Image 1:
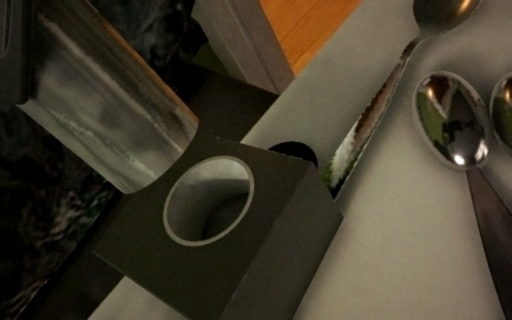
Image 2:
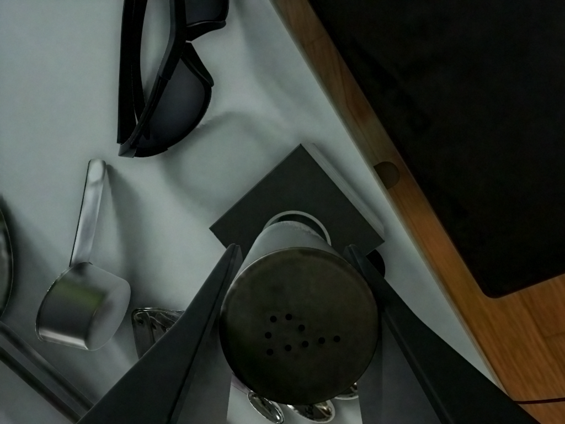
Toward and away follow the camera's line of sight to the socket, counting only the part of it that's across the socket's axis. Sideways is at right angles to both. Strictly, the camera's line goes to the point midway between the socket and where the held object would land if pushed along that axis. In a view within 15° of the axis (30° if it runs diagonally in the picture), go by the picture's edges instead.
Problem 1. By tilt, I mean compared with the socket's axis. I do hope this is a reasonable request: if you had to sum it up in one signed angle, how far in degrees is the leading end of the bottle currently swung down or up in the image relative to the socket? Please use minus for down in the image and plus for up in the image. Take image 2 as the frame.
-9°
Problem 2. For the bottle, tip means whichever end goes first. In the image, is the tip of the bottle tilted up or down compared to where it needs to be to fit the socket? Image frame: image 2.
down
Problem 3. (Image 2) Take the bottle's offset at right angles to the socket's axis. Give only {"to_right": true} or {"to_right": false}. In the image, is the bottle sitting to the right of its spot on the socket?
{"to_right": true}
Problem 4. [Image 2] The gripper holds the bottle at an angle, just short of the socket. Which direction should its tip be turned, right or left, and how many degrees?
Right, 15 degrees
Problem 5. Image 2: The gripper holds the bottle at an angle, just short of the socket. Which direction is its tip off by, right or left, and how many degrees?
Left, 15 degrees
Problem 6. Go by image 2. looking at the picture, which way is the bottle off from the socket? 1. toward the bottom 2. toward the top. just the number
2
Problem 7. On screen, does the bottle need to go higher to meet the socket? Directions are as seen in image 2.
No
